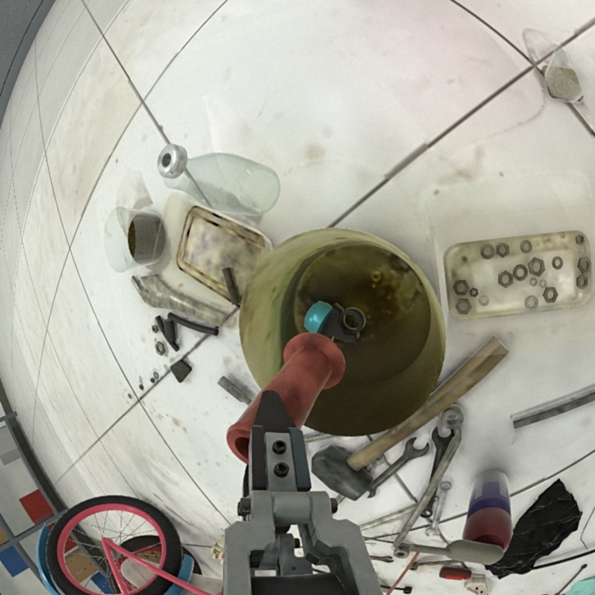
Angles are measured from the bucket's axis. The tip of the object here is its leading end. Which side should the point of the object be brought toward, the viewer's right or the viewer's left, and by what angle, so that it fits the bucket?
The viewer's right, 2.7°

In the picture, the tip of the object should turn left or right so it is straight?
right

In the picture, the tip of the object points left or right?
left

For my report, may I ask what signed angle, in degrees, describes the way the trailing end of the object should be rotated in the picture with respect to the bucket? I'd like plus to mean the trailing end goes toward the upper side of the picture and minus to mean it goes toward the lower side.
+8.4°

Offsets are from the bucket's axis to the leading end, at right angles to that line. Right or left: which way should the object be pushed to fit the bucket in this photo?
It should be pushed to the right.

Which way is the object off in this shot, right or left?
It's off to the left.

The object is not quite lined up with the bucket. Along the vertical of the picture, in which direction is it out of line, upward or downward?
Downward

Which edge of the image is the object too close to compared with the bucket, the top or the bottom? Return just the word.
bottom
